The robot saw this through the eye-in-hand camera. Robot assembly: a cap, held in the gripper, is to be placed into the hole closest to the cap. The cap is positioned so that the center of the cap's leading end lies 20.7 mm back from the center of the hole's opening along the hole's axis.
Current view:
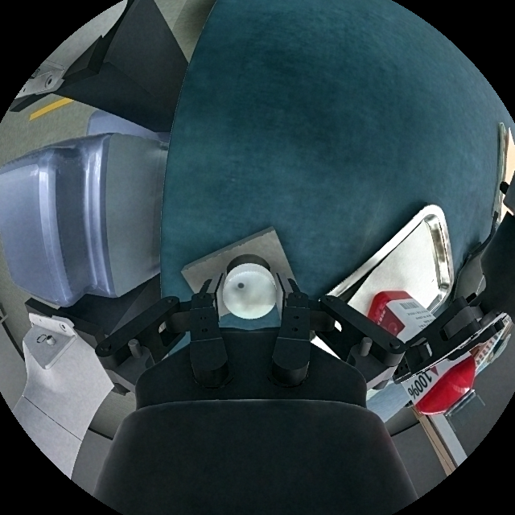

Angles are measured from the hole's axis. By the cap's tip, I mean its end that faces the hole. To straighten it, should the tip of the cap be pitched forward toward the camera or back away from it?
The tip should be pitched forward toward the camera.

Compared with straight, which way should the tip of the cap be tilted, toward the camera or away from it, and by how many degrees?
Toward the camera, 5°

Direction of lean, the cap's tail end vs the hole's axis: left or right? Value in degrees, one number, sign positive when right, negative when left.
0

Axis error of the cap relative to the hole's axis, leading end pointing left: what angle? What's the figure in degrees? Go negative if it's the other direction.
0

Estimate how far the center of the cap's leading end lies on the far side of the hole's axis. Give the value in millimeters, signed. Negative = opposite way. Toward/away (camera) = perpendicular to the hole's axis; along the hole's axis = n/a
-0.3
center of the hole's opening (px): x=248, y=275
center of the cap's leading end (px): x=249, y=286
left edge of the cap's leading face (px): x=224, y=287
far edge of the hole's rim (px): x=249, y=295
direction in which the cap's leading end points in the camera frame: [-0.05, -0.30, 0.95]
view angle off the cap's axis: 26 deg
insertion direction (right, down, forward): [-0.06, -0.37, 0.93]
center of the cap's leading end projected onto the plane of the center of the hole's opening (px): x=249, y=275
